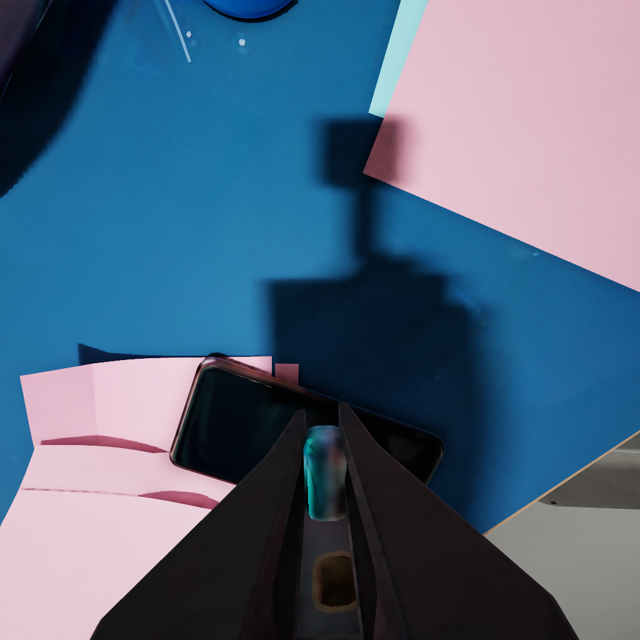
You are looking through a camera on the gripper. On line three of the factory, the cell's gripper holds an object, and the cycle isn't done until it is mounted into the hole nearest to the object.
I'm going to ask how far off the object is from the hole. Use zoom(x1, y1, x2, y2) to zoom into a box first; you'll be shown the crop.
zoom(210, 340, 510, 640)
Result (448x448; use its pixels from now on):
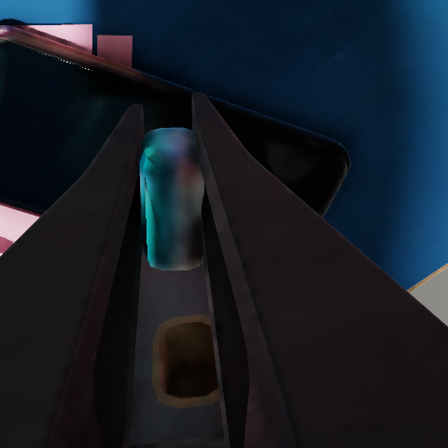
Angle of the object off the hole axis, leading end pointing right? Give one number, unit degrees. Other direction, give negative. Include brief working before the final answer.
Leading end at (174, 252)
20 mm back along its center line: (172, 171)
If it were straight, that would be at (163, 179)
The difference has a component of 9.8 px right
At about 4.39 px/mm, that's 9.8 / 4.39 = 2.2 mm
Its back end leans asin(2.2 / 20) = 6° that way, so its leading end points left
Answer: -6
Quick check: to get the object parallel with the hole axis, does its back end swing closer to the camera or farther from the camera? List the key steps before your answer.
If it were straight, the object would be seen about 43° from end-on
It's seen about 50° from end-on
Its back end leans 50 - 43 = 7° farther from the camera, so its leading end points closer to the camera
Answer: closer
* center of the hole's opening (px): (189, 357)
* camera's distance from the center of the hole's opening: 14.2 cm
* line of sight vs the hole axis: 34°
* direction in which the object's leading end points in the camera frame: [0.03, 1.00, 0.08]
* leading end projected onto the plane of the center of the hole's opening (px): (189, 357)
